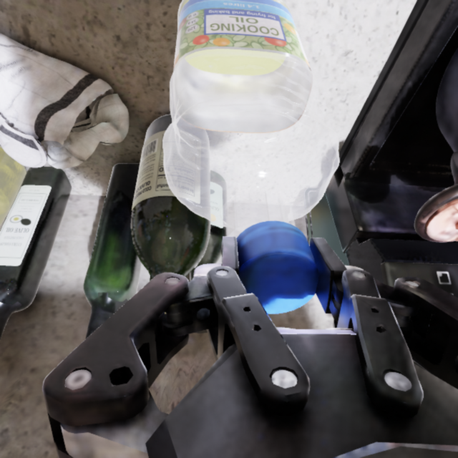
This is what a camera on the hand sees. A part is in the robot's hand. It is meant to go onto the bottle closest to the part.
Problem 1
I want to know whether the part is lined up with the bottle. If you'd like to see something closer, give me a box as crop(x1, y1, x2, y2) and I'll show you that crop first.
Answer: crop(220, 190, 370, 340)
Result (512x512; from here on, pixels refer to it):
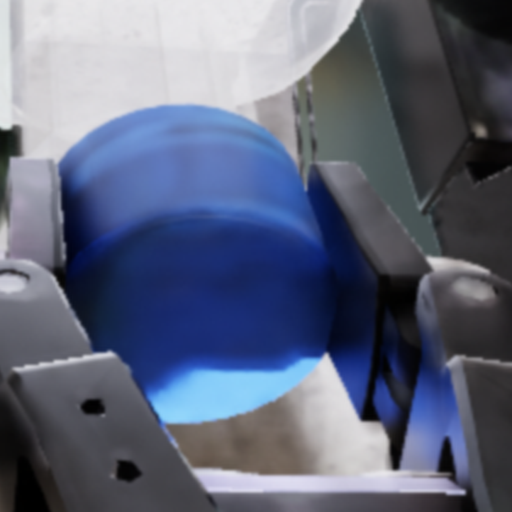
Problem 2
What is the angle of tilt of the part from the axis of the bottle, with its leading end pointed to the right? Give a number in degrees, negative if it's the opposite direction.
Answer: -2
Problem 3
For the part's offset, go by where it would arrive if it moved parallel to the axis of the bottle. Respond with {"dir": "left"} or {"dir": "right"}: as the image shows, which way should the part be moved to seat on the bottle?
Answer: {"dir": "left"}
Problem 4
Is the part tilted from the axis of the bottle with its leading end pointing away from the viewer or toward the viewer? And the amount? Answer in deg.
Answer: away, 19°
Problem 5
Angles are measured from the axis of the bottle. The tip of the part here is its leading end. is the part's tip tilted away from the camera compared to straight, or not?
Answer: yes
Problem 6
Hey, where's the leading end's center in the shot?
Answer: [170, 209]
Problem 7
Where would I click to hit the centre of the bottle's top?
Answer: [132, 174]
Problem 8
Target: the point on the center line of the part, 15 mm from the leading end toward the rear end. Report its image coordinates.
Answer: [182, 273]
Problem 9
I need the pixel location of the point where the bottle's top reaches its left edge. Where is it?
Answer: [22, 186]
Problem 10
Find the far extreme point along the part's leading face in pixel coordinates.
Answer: [181, 303]
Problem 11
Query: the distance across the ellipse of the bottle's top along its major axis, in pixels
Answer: 219 px
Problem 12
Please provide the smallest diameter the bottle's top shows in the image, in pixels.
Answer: 120 px
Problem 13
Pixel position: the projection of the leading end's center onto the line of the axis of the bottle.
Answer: [136, 212]
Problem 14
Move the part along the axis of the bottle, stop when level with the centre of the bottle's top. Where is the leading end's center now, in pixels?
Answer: [165, 171]
